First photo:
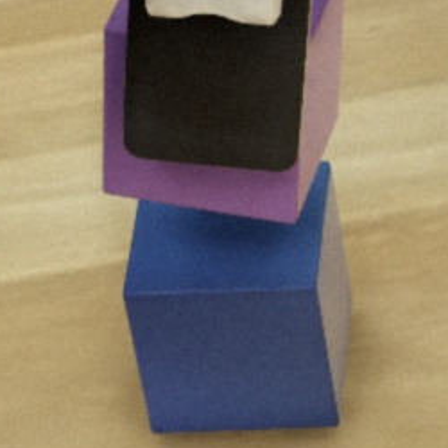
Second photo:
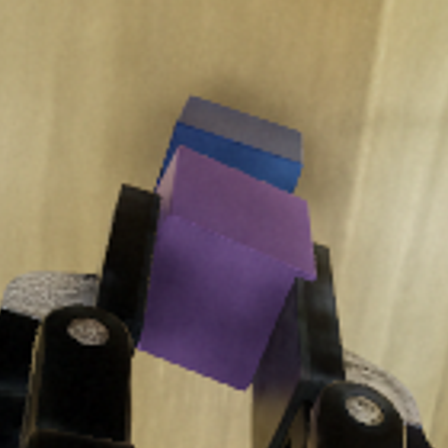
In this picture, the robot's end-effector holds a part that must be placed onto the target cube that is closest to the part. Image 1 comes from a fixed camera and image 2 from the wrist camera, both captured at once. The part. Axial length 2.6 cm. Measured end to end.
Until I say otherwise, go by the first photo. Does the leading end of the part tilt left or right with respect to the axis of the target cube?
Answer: Left
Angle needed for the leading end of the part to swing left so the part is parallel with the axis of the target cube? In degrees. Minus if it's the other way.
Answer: -10.0
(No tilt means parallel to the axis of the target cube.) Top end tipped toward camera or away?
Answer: away
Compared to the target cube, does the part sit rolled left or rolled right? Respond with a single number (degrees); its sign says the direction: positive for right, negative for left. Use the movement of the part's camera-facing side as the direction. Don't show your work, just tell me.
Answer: -7.8
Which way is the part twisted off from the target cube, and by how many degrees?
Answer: Clockwise, 7.8°
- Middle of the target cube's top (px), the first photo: [227, 225]
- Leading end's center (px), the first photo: [221, 156]
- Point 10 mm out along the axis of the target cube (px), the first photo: [216, 167]
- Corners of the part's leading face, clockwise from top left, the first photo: [151, 89], [338, 118], [295, 226], [101, 195]
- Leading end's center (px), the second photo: [214, 228]
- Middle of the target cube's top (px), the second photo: [219, 204]
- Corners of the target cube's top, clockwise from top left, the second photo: [175, 120], [305, 164], [260, 284], [136, 242]
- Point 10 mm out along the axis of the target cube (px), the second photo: [215, 221]
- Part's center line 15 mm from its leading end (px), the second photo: [211, 273]
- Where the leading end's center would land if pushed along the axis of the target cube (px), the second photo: [218, 208]
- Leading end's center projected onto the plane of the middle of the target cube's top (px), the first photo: [234, 223]
